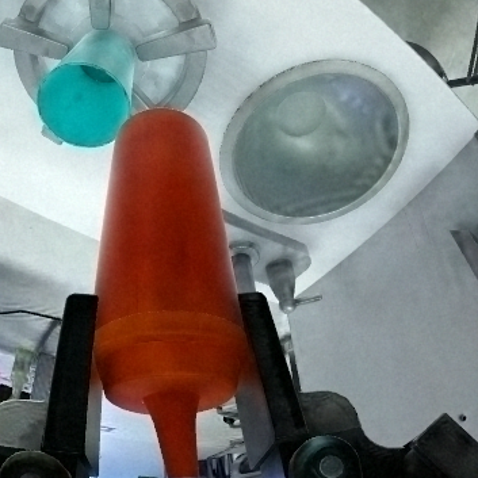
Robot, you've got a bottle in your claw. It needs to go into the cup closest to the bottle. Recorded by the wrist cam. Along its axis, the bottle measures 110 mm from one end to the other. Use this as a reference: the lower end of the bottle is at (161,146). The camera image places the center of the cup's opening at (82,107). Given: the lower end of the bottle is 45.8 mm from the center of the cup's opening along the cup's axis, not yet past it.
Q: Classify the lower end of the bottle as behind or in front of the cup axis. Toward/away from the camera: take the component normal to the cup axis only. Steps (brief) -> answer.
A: Leading end at (161,146), cup at (82,107)
Gap along the axis ≈ 45.8 mm
Pushed straight in, it lands at (166,90)
Its miss has a component of 39.7 px toward the viewer
Scale that way ≈ 1.82 px/mm
Offset = 39.7 / 1.82 = 21.8 mm
So: in front

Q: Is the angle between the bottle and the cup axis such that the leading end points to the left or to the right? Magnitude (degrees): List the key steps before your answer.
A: Leading end at (161,146)
50 mm back along its center line: (158,254)
If it were straight, that would be at (154,251)
The difference has a component of 5.6 px to the right
At about 3.6 px/mm, that's 5.6 / 3.6 = 1.6 mm
Its rear end leans asin(1.6 / 50) = 2° that way, so its leading end points to the left
So: left, 2 degrees

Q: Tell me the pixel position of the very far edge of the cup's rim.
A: (75,144)
